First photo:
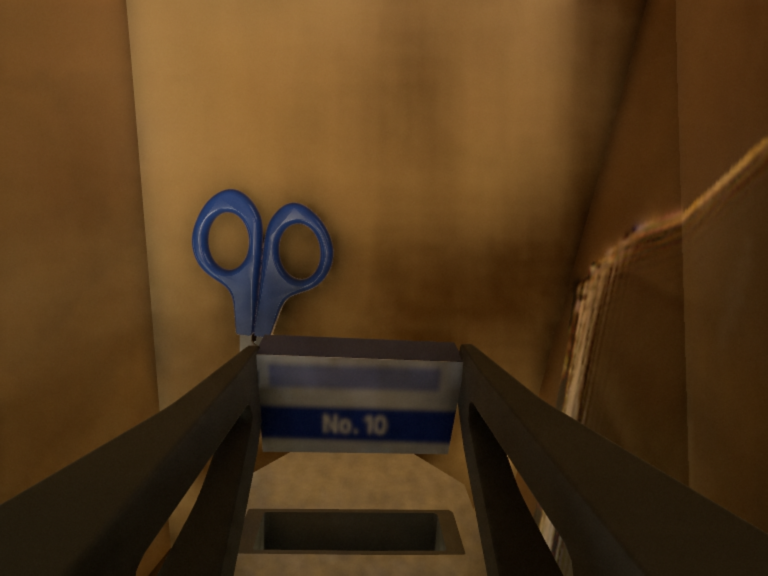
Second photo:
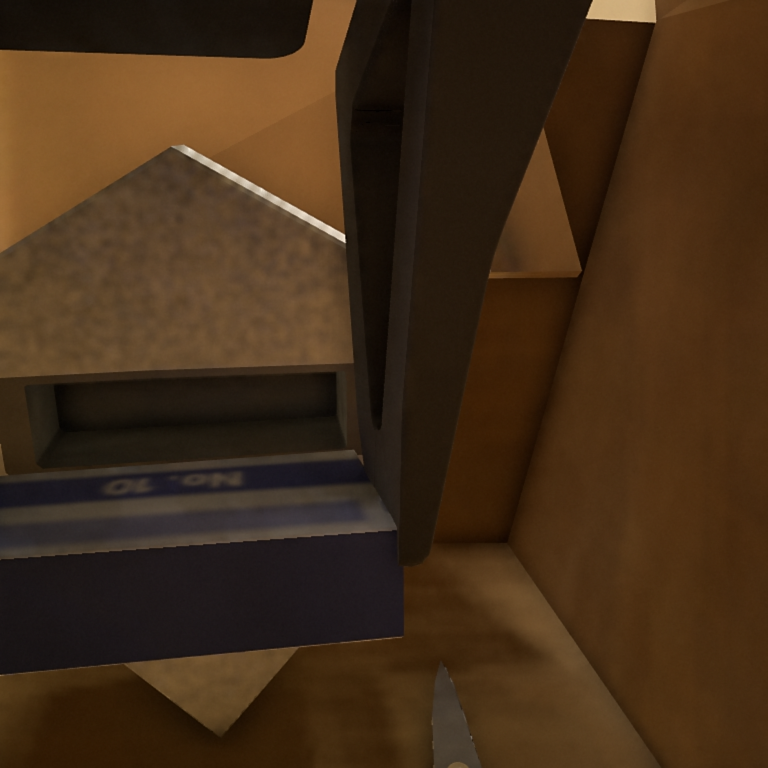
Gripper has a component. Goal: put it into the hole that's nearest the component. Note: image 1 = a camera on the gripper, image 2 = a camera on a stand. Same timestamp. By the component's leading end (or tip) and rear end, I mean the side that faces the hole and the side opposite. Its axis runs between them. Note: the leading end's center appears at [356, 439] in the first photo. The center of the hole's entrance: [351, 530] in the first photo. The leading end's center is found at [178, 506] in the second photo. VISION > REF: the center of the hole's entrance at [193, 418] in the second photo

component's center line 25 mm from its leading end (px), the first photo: [361, 356]
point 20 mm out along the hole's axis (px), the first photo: [354, 466]
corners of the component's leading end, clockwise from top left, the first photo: [271, 423], [440, 427], [448, 455], [262, 452]
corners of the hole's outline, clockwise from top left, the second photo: [23, 384], [346, 368], [347, 448], [36, 469]
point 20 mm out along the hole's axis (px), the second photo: [184, 466]
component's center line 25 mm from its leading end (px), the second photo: [154, 597]
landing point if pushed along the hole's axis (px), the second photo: [191, 435]
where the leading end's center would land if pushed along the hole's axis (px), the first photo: [353, 522]

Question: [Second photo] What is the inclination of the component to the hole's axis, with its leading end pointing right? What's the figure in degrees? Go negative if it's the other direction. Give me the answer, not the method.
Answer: 1

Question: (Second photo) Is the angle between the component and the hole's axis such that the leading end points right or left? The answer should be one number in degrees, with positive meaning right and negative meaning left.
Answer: 1

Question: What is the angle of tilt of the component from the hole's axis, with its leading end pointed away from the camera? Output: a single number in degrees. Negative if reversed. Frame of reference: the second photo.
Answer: 4

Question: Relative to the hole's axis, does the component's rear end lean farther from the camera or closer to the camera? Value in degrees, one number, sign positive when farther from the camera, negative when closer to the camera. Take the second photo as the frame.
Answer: -4

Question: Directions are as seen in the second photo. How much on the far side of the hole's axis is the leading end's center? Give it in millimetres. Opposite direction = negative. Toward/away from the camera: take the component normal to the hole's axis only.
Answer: 3.2

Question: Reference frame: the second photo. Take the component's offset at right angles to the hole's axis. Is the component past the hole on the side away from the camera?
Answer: Yes

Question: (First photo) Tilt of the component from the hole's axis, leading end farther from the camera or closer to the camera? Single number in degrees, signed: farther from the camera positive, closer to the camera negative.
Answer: 4

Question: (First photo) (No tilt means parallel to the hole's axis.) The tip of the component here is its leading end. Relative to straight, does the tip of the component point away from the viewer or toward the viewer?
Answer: away
